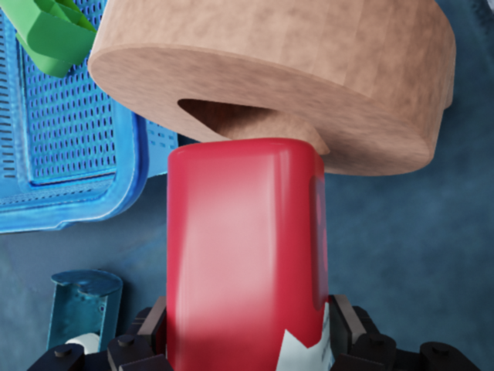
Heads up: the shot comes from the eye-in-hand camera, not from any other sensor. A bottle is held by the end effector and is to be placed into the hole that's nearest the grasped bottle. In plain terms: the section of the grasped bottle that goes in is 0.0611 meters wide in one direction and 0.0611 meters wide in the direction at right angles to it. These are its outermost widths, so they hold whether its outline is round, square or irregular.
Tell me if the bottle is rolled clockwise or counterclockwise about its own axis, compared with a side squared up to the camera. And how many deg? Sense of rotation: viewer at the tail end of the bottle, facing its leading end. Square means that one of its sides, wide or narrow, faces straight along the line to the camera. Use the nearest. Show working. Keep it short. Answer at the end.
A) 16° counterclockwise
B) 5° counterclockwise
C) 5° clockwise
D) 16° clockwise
Across its leading end, its midline runs from [189, 156] to [315, 147]
Square to the camera, that would run from [184, 153] to [315, 151]
So it's rolled about 16° counterclockwise
So: A
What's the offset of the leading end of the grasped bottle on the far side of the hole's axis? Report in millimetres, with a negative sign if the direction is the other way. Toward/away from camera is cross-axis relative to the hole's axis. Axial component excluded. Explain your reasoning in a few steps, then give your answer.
Leading end at [249, 152], hole at [256, 129]
Gap along the axis ≈ 11.8 mm
Pushed straight in, it lands at [256, 127]
Its miss has a component of 2.3 px toward the camera
Scale that way ≈ 0.55 px/mm
Offset = 2.3 / 0.55 = 4.2 mm
So: -4.2
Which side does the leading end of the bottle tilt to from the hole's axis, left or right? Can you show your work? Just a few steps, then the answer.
Leading end at [249, 152]
50 mm back along its center line: [251, 267]
If it were straight, that would be at [220, 263]
The difference has a component of 31.6 px right
At about 2.33 px/mm, that's 31.6 / 2.33 = 13.6 mm
Its tail end leans asin(13.6 / 50) = 16° that way, so its leading end points left
So: Left
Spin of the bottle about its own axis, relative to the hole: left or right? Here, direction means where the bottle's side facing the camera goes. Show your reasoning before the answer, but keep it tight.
Across its leading end, its midline runs from [189, 156] to [315, 147]
Matched to the hole, that would run from [192, 157] to [314, 146]
So it's rolled about 6° right
So: Right
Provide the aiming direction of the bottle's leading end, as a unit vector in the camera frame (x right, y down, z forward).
[-0.02, -0.99, 0.11]
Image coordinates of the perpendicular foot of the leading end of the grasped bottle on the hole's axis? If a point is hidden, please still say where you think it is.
[249, 154]
